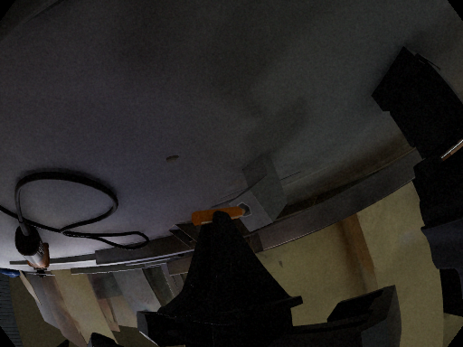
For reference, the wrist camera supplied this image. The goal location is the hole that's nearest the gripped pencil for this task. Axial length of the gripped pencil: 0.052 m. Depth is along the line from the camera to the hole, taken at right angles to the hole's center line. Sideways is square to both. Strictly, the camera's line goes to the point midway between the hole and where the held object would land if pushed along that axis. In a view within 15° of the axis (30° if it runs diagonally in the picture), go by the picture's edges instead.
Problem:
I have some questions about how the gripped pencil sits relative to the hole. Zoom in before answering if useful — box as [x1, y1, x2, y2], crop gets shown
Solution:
[200, 180, 300, 280]
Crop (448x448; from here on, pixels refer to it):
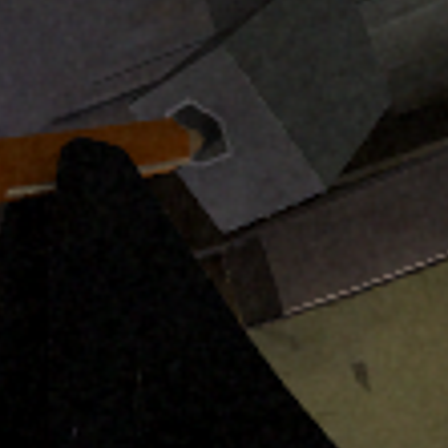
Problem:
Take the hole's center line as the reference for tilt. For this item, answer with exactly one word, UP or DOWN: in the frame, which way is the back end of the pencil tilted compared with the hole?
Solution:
UP
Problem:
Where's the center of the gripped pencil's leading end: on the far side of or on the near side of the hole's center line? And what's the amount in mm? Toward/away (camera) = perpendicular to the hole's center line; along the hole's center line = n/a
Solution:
4.9 mm to the near side
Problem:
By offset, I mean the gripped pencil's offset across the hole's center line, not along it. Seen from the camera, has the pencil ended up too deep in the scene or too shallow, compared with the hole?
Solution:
Too shallow
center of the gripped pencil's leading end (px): (205, 138)
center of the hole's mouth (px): (197, 135)
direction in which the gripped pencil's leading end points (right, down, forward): [0.70, 0.03, 0.72]
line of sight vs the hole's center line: 45.1 degrees
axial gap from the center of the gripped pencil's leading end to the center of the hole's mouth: 3.9 mm
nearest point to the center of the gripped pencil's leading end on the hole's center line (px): (187, 144)
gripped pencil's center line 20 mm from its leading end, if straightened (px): (147, 194)
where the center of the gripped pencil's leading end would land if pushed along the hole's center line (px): (216, 128)
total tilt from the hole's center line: 23.4 degrees
